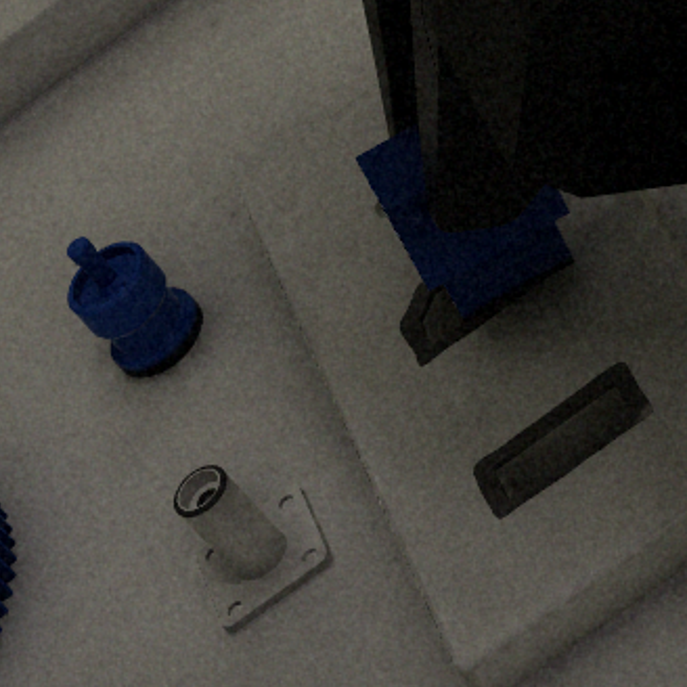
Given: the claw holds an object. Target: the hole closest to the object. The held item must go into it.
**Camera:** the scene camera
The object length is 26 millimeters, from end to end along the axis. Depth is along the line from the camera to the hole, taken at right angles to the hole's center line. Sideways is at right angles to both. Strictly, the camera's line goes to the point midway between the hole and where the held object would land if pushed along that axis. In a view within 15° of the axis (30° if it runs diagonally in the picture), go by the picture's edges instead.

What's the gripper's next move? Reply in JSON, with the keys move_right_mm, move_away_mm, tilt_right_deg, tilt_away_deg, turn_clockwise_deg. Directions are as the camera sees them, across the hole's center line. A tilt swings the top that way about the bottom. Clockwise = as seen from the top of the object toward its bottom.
{"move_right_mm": -4.4, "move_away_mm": 7.0, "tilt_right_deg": -9, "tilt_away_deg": 8, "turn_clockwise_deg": 0}
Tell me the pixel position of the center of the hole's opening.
(476, 285)
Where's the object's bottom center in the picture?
(509, 274)
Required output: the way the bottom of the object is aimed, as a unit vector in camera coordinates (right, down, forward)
[0.36, 0.65, 0.66]
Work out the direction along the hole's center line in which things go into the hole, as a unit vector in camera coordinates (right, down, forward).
[0.54, 0.63, 0.56]
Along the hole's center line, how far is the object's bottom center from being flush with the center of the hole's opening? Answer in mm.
3 mm
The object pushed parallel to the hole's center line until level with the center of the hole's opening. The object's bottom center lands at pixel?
(521, 289)
